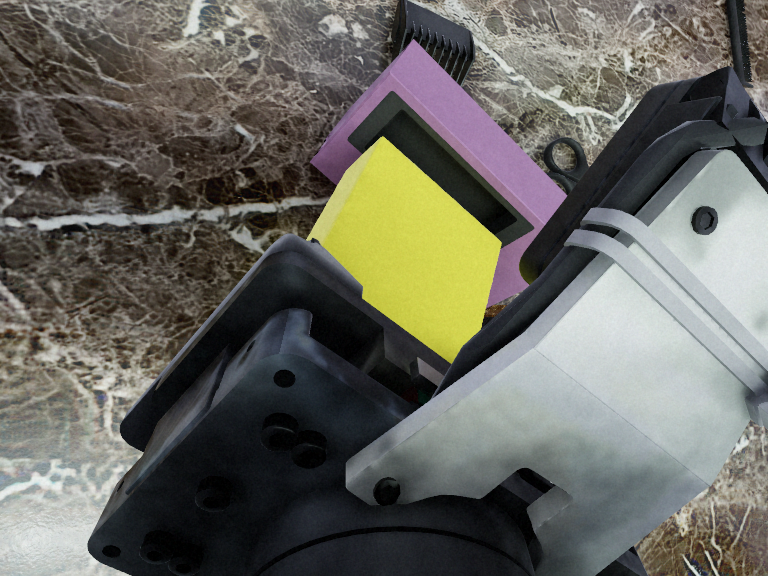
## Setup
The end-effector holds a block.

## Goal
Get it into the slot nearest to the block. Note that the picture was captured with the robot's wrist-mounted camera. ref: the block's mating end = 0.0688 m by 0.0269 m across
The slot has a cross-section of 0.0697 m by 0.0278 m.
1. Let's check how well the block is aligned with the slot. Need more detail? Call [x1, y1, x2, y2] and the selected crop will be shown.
[250, 20, 620, 390]
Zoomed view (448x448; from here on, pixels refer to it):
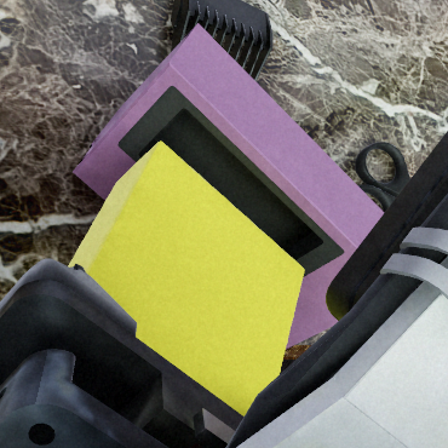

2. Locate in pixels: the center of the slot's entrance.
[231, 198]

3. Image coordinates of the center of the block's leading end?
[211, 225]

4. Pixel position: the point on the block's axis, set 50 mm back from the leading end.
[170, 330]

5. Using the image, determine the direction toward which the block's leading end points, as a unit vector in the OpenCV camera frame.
[0.30, -0.73, 0.61]

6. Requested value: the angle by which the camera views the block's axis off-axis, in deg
42.6°

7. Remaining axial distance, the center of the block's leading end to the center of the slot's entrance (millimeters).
14.5 mm

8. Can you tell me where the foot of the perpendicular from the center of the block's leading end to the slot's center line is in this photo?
[220, 222]

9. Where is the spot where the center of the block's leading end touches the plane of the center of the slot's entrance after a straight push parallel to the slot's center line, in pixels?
[223, 201]

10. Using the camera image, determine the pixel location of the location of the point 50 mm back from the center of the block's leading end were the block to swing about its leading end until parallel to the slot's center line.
[165, 324]

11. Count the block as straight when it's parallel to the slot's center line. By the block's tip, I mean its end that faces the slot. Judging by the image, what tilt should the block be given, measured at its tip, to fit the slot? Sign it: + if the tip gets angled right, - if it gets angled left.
2.5°

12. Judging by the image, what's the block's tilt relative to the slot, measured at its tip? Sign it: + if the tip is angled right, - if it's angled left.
-2.5°

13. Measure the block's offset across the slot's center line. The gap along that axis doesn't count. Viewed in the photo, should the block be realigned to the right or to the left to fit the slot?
Right

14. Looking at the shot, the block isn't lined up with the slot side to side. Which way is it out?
Left

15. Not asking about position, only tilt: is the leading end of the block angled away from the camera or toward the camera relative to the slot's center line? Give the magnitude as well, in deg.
Toward, 2.0°

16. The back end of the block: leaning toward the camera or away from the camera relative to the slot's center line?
Away

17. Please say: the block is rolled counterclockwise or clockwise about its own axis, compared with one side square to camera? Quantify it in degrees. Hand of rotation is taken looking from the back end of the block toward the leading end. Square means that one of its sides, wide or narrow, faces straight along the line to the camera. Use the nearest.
Clockwise, 25.3°

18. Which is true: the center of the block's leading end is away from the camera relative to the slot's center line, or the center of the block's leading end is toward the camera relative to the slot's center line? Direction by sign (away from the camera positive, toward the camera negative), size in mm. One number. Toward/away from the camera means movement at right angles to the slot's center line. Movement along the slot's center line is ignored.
2.8

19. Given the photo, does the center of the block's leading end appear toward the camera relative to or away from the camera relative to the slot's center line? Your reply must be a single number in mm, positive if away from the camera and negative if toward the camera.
2.8
